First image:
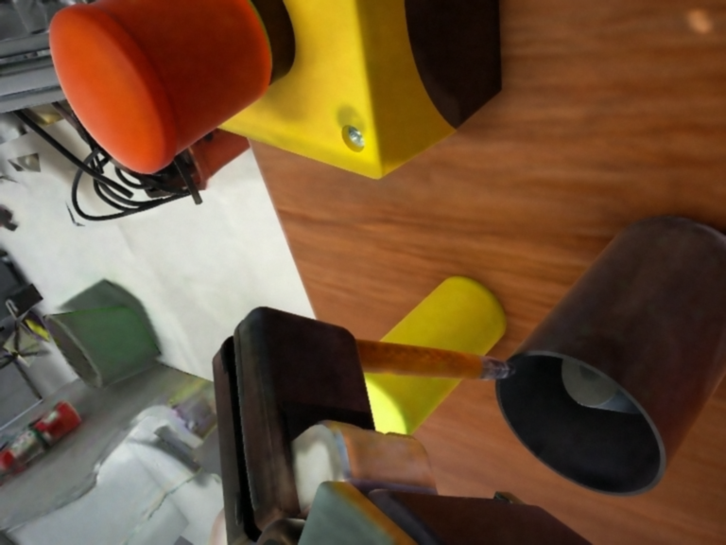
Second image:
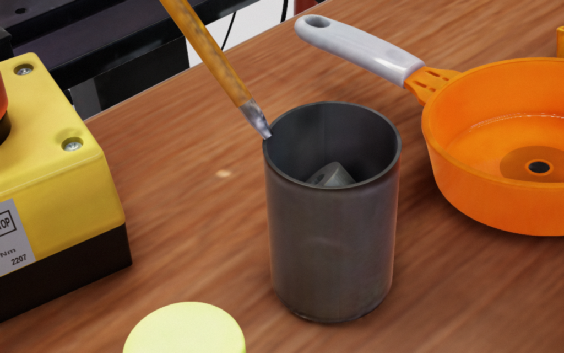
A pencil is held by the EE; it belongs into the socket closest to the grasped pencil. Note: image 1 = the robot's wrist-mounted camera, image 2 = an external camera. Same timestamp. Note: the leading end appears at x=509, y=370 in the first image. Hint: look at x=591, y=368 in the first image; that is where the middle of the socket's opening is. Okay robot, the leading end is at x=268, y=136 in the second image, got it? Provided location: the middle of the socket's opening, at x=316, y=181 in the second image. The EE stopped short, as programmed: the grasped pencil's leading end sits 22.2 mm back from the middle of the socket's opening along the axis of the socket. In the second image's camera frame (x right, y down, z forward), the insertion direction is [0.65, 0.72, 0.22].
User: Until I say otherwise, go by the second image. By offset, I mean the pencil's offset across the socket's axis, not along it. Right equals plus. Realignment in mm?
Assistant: 2 mm

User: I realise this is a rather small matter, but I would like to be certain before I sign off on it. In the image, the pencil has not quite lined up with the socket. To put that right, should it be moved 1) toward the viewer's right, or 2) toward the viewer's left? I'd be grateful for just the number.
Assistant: 1

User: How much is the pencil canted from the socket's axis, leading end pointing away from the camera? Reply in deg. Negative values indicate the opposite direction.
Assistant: -1

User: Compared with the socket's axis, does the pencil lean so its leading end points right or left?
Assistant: left

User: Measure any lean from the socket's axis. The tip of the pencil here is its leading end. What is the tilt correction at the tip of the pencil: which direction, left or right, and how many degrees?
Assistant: Right, 7°

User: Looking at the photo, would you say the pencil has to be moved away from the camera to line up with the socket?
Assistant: Yes

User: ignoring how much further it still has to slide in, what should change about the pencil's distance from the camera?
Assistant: make it farther
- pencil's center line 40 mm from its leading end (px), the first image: x=381, y=358
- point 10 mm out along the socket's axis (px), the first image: x=563, y=362
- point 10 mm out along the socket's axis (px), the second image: x=296, y=158
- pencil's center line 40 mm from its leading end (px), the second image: x=192, y=26
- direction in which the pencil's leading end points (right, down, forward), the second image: [0.57, 0.80, 0.21]
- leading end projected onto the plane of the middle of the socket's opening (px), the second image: x=315, y=188
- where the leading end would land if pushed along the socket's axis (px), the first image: x=572, y=381

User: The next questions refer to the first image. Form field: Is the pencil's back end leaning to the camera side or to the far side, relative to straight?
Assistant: The back end leans 6° to the camera side.

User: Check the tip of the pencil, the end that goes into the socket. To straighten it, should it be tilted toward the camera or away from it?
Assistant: Toward the camera
